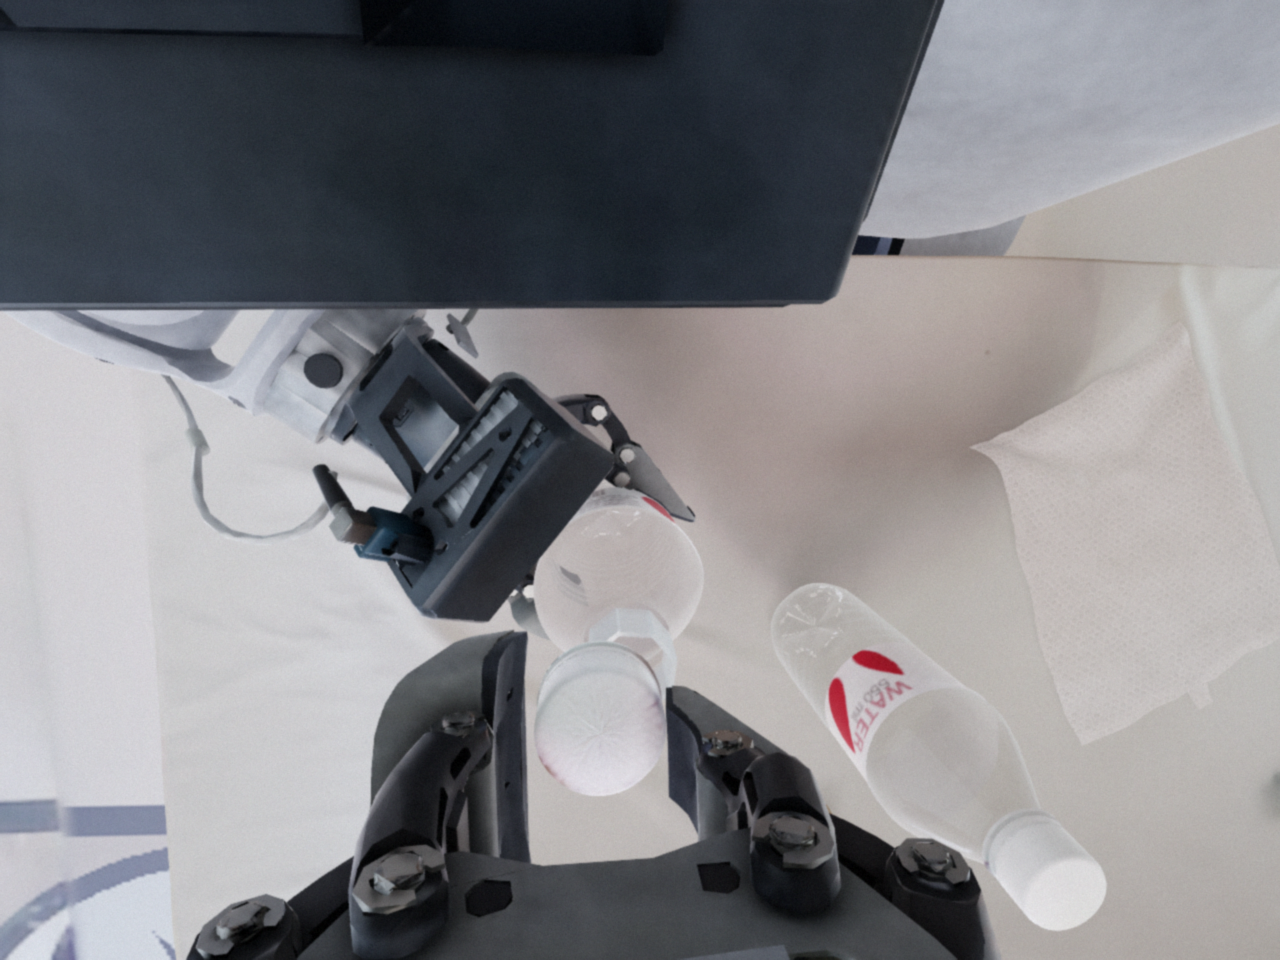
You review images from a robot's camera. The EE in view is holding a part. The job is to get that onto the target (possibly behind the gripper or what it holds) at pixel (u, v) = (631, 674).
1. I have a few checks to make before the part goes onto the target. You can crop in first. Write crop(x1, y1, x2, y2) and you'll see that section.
crop(410, 570, 700, 860)
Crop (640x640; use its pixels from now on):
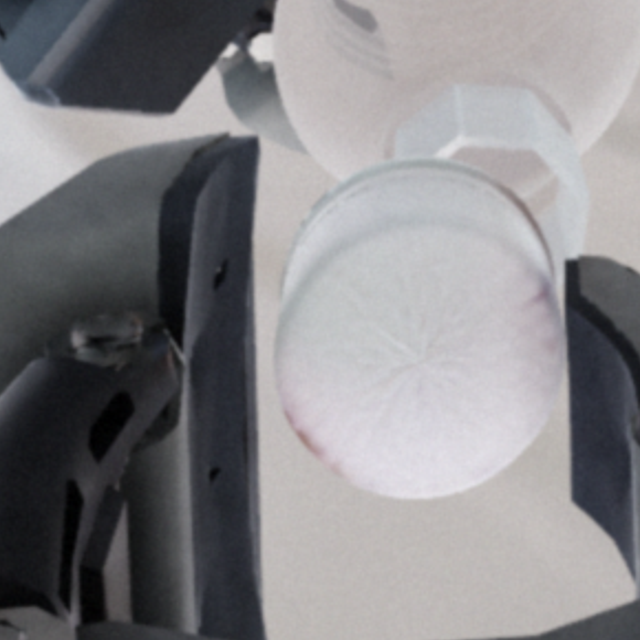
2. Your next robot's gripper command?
Tilt the part's back end 8 deg away from the camera, pivoting on its leading end. Move the part 9 mm right and 1 mm toward the camera. Then slide it straight on.
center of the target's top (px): [489, 229]
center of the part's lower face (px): [418, 290]
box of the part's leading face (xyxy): [281, 156, 553, 422]
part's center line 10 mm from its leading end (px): [419, 327]
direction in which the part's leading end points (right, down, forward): [-0.08, -0.04, 1.00]
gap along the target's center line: 10 mm
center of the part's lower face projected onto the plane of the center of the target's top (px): [417, 246]
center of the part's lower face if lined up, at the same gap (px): [495, 272]
